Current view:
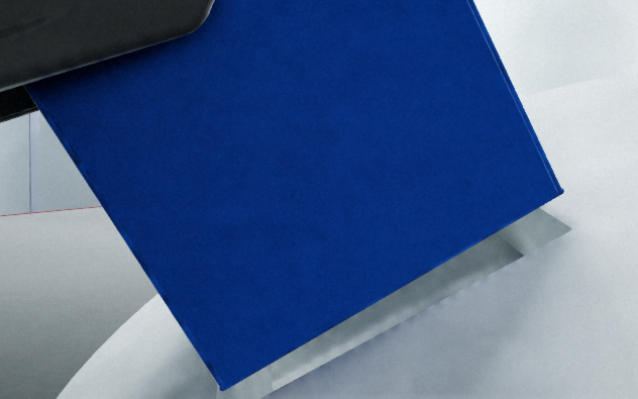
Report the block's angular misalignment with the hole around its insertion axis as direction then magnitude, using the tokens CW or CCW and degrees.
CCW 3.9
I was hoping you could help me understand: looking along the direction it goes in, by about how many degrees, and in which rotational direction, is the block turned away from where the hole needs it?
3.9° counterclockwise
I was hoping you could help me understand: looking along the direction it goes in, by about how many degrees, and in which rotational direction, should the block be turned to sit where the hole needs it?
3.9° clockwise
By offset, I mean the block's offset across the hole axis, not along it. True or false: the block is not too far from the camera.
False
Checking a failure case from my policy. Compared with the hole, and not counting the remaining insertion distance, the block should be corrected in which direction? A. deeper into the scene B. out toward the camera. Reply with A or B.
B
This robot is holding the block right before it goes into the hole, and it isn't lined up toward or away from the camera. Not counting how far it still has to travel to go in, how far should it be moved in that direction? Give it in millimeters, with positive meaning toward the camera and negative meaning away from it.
+0.9 mm
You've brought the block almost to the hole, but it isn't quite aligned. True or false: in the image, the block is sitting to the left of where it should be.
False
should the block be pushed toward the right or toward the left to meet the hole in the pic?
toward the left
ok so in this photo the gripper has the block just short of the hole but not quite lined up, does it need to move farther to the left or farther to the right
farther to the left
